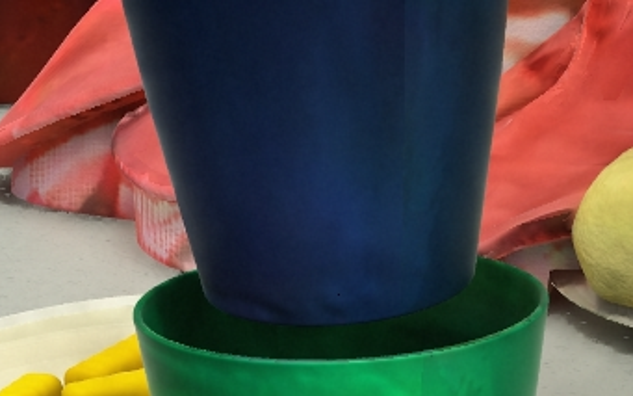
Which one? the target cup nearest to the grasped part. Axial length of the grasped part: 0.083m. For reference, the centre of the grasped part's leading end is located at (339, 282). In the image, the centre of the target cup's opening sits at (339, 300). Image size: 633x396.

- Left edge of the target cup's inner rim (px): (140, 308)
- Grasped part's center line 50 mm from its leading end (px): (318, 24)
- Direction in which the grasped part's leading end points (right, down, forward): [0.09, 0.94, 0.32]
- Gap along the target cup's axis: 3.6 mm
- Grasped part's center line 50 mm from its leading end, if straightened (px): (327, 20)
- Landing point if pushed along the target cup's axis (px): (339, 300)
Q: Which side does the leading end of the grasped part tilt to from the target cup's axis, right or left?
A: Right
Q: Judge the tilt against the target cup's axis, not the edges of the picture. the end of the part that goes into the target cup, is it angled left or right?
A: right
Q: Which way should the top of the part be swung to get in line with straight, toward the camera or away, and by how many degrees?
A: Away from the camera, 2.9°
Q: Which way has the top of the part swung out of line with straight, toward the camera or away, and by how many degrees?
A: Toward the camera, 2.9°
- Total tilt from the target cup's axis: 3.5°
